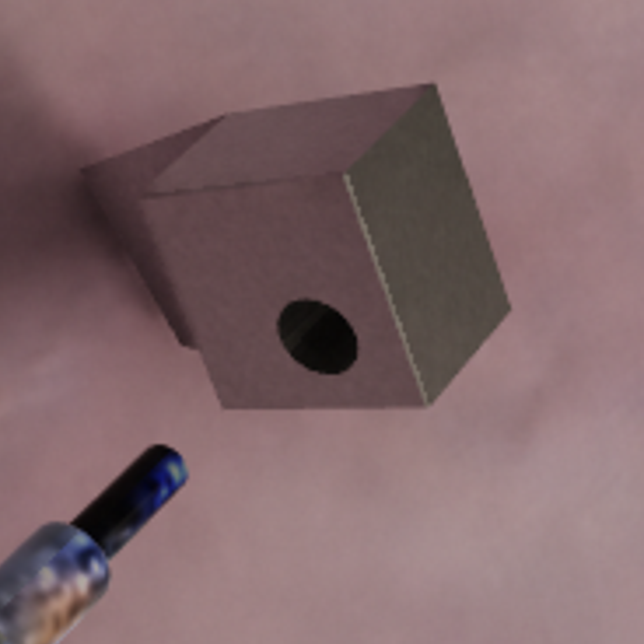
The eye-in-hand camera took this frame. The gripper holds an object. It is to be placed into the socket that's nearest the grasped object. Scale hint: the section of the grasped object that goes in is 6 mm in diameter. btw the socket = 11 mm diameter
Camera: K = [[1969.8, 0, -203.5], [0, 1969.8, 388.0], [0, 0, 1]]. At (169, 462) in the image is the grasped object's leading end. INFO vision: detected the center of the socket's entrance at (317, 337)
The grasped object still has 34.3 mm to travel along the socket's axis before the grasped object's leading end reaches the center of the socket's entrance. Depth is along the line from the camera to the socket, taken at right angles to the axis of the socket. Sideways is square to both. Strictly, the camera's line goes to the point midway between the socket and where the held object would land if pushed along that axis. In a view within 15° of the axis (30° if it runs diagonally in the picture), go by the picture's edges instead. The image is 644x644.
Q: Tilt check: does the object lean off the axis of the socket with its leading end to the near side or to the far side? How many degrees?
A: Far side, 1°
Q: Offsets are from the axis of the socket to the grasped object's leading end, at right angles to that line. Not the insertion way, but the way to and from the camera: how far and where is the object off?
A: 3 mm too close to the camera
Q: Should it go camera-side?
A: No.
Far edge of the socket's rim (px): (295, 360)
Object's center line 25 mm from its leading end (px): (45, 586)
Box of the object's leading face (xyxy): [147, 440, 192, 484]
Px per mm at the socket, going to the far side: 5.8
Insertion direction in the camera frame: [0.63, -0.53, 0.56]
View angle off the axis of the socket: 44°
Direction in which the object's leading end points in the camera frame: [0.64, -0.51, 0.57]
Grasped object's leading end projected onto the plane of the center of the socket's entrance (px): (314, 309)
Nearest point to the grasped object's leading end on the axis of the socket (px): (174, 490)
